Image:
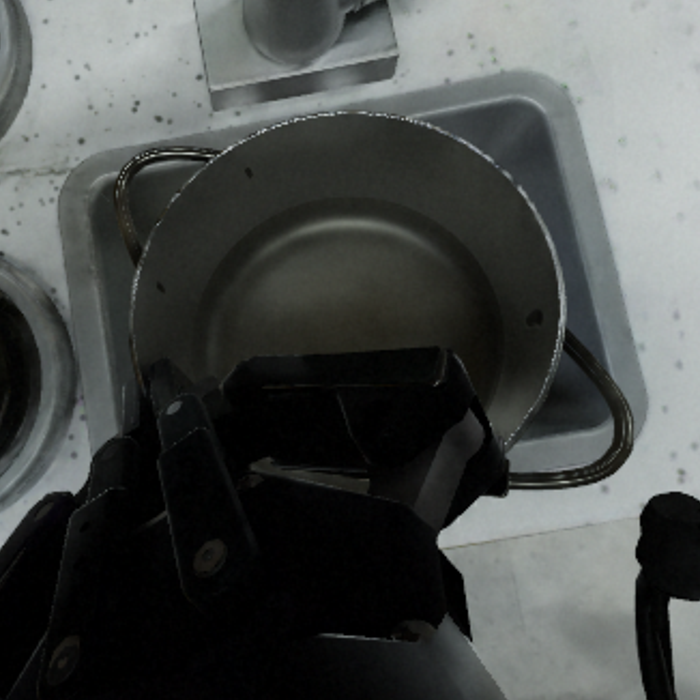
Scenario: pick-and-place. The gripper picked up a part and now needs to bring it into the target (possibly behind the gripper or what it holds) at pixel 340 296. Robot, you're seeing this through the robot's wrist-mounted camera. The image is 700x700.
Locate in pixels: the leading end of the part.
(342, 345)
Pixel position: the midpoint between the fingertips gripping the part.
(165, 392)
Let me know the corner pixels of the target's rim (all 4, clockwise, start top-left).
(82, 179), (542, 90), (622, 423), (129, 509)
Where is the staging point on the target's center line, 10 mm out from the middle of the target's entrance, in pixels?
(341, 292)
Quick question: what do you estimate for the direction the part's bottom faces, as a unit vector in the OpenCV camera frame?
[0.16, 0.27, 0.95]
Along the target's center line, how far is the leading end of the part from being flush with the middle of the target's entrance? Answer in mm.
Can't tell exactly from nearly end-on: probably 22 to 49 mm. A side view would settle it.
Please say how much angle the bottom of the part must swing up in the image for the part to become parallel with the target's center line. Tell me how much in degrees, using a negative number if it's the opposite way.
10
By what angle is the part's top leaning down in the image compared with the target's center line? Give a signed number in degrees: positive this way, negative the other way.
-10
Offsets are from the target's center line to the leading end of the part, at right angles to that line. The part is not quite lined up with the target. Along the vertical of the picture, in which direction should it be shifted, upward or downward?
Upward
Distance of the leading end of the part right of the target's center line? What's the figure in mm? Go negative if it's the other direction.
-1.4
